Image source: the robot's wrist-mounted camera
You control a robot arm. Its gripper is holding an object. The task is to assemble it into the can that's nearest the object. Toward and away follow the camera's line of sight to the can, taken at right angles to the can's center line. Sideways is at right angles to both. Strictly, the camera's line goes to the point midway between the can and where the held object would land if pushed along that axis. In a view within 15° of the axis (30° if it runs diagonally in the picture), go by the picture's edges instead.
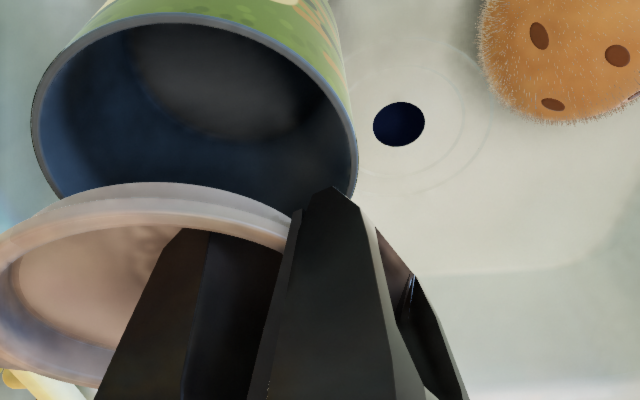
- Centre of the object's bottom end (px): (176, 285)
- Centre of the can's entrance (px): (202, 172)
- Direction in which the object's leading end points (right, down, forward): [-0.10, -0.73, 0.68]
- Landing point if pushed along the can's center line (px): (191, 226)
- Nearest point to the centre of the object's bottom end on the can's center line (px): (188, 230)
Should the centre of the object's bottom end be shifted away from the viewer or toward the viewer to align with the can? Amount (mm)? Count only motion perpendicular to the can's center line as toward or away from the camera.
16.0 mm toward
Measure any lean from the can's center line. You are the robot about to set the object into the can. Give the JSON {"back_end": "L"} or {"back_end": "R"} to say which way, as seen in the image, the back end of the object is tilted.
{"back_end": "R"}
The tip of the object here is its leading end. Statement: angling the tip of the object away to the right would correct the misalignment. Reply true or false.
true
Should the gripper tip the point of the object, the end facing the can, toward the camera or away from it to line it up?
Away from it
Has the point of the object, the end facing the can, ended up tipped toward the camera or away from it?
Toward the camera
